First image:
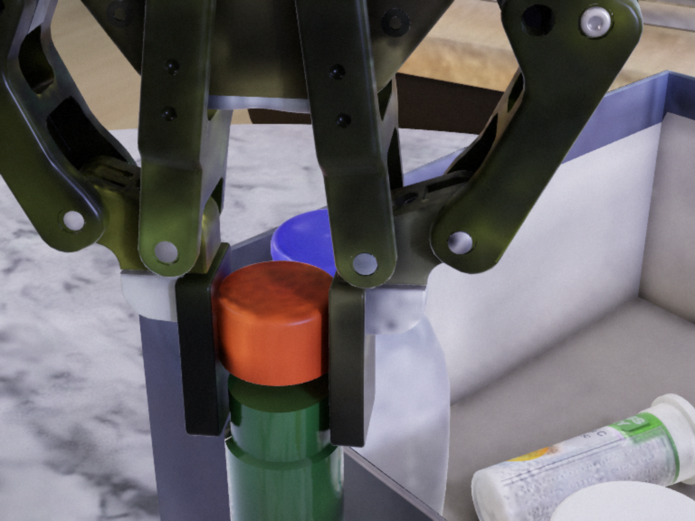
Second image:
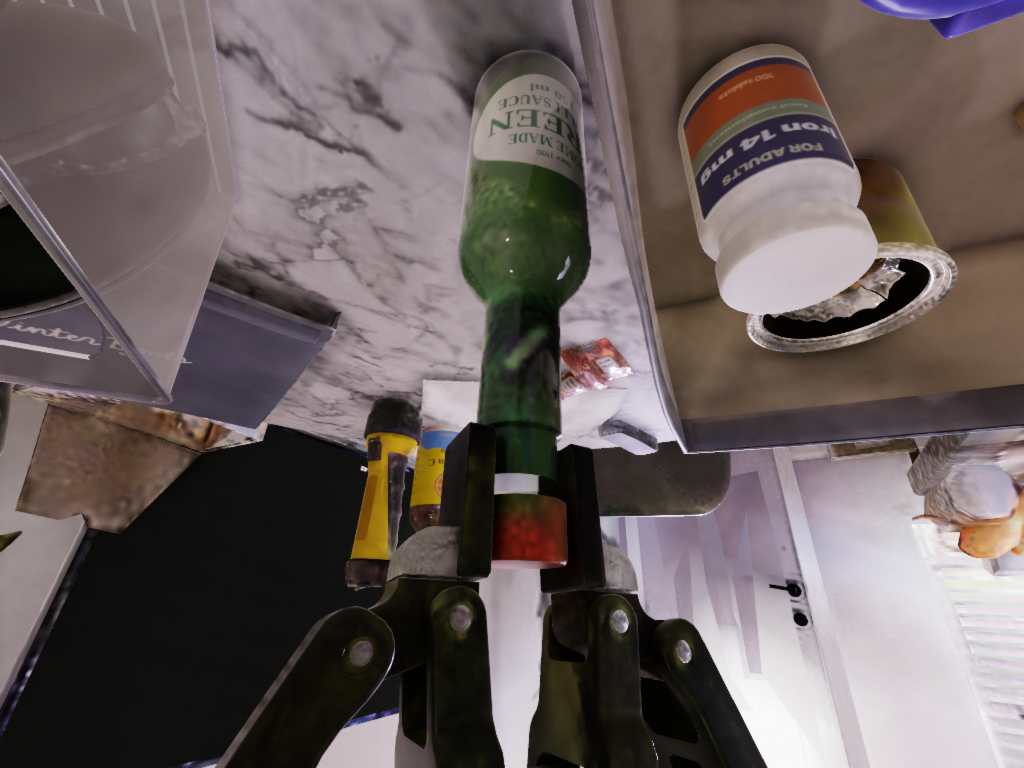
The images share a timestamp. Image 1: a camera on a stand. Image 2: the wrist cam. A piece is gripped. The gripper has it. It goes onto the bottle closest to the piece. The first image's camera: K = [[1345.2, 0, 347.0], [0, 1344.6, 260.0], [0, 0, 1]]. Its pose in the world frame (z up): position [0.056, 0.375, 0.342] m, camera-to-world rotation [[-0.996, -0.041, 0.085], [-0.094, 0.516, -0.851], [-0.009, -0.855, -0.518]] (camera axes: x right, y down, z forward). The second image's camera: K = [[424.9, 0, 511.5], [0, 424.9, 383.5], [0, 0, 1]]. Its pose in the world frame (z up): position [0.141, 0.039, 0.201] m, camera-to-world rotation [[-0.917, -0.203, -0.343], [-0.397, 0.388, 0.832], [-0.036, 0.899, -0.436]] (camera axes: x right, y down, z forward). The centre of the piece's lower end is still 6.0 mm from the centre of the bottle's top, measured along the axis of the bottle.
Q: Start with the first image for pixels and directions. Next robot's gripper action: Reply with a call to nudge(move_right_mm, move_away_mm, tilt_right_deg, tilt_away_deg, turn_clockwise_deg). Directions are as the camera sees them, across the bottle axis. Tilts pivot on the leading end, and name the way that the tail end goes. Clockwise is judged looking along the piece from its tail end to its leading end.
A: nudge(0.0, -1.7, 0, -2, 0)
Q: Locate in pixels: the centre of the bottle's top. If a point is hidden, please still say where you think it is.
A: (281, 379)
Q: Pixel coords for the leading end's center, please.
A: (280, 351)
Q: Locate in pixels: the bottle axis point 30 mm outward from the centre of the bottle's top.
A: (276, 257)
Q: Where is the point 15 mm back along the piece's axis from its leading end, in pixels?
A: (278, 289)
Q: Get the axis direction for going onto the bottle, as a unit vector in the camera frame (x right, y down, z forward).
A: [0.01, 0.86, 0.52]
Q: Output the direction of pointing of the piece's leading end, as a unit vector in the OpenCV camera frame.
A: [0.01, 0.87, 0.48]
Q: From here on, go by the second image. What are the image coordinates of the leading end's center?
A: (518, 504)
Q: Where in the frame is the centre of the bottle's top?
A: (517, 483)
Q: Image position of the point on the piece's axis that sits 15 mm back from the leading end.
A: (517, 563)
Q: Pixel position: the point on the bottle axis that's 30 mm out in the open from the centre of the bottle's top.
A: (513, 603)
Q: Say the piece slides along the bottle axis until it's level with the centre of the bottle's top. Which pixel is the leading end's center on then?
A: (518, 482)
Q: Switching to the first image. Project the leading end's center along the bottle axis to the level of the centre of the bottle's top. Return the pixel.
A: (281, 374)
